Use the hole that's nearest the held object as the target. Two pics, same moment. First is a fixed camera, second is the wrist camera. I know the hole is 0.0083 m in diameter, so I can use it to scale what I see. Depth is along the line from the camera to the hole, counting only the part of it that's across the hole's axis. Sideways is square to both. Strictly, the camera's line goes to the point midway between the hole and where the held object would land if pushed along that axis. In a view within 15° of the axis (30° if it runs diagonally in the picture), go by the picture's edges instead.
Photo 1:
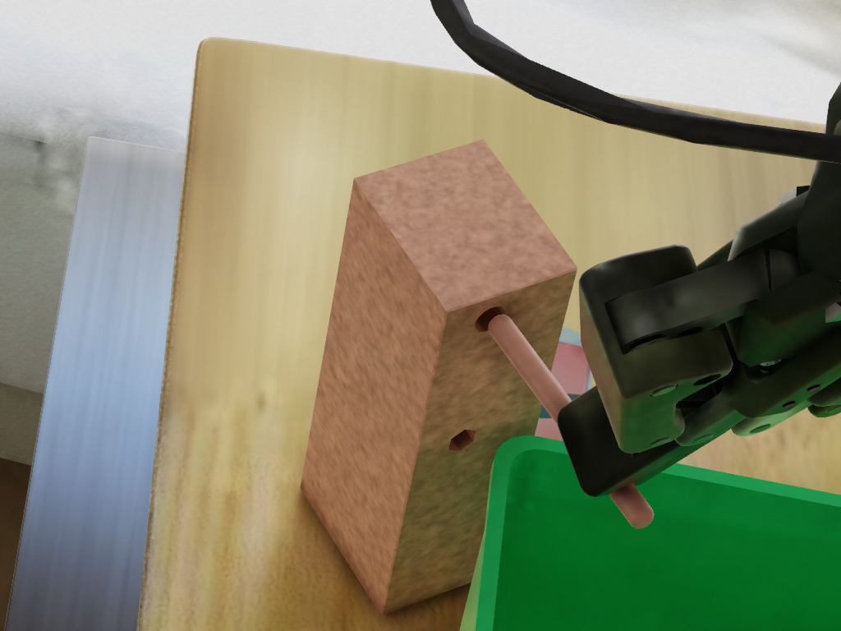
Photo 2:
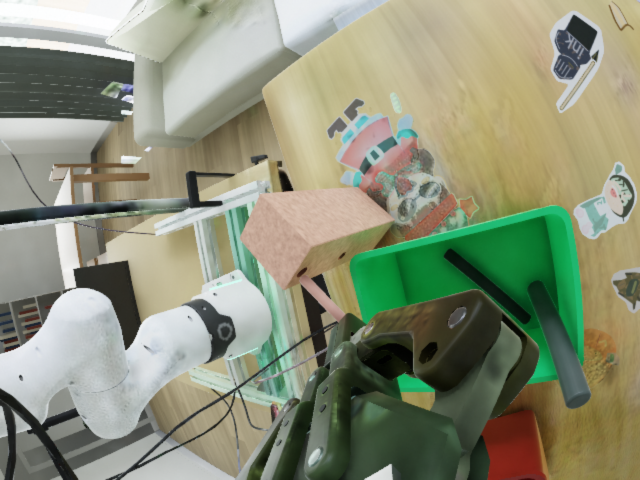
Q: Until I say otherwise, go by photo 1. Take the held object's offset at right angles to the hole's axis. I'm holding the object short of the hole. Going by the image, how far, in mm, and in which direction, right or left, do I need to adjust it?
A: 1.0 mm, left
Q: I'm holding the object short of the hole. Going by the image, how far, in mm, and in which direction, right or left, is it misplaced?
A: 1.0 mm, right
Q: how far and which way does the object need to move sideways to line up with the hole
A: 1.0 mm left
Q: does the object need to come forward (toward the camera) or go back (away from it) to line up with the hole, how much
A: back, 2.4 mm
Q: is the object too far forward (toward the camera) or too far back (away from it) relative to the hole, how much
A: too far forward, 2.4 mm
